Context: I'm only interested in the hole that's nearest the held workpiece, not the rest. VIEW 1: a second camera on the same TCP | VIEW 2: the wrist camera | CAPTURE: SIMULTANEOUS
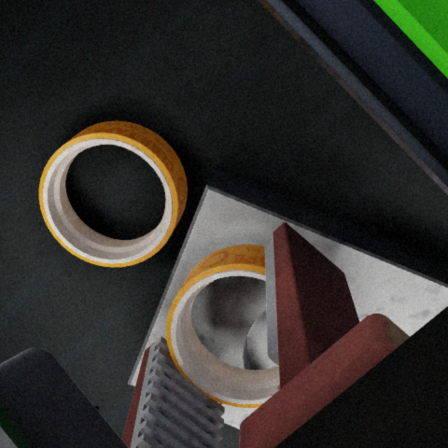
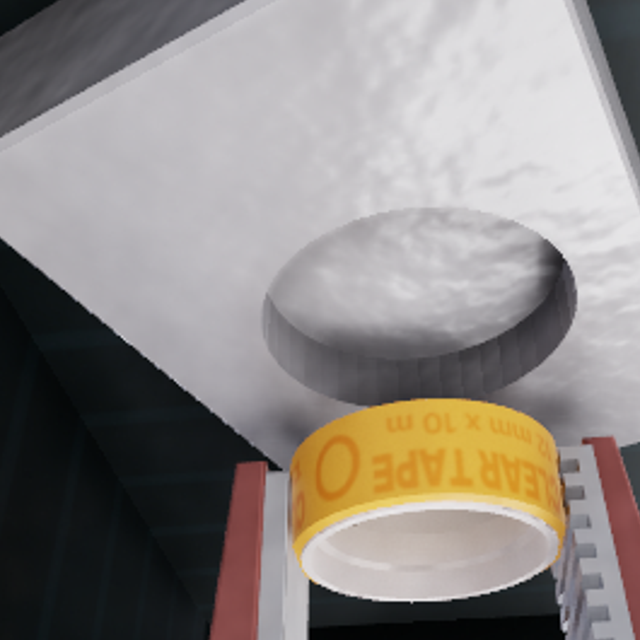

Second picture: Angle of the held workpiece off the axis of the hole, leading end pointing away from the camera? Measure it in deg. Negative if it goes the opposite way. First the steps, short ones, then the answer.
Leading end at (421, 462)
10 mm back along its center line: (426, 532)
If it were straight, that would be at (426, 531)
The difference has a component of 1.6 px further from the camera
At about 3.47 px/mm, that's 1.6 / 3.47 = 0.5 mm
Its rear end leans asin(0.5 / 10) = 3° that way, so its leading end points nearer to the camera
Answer: -3
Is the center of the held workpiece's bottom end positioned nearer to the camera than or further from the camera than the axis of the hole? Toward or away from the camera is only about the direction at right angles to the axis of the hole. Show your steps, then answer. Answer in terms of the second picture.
The second picture: leading end at (421, 462), hole at (417, 322)
The first picture: leading end at (251, 312), hole at (315, 360)
Let g be the gap along the axis, d the offset away from the second picture's camera, and s the offset to the right in the second picture
s ≈ -0.8 mm
In the second picture it looks 18.0 mm out along the axis: 0.78 g + 0.62 d = 18.0
In the first picture it looks -9.4 mm out along the axis: 0.5 g - 0.56 d + 0.66 s = -9.4
Solving: g = 6.1 mm, d = 21.3 mm
Answer: further
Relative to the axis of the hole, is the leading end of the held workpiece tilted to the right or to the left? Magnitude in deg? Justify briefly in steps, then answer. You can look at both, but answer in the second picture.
Leading end at (421, 462)
10 mm back along its center line: (426, 532)
If it were straight, that would be at (426, 531)
The difference has a component of 0.2 px to the left
At about 7.97 px/mm, that's 0.2 / 7.97 = 0.0 mm
Its rear end leans asin(0.0 / 10) = 0° that way
Answer: 0°
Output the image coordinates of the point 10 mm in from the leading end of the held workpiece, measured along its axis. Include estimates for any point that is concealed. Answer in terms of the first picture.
(244, 331)
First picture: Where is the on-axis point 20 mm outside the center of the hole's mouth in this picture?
(312, 407)
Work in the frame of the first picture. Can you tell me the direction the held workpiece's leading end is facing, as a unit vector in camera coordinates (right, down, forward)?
[0.13, -0.27, 0.95]
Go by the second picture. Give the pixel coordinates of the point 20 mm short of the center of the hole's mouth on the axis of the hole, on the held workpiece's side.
(429, 474)
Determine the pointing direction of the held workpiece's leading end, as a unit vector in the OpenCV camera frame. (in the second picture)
[-0.02, -0.90, 0.43]
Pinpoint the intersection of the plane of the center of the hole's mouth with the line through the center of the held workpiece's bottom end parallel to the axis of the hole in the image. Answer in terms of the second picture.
(418, 423)
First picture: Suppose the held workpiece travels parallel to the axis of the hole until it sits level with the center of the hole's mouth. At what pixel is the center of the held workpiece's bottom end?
(254, 301)
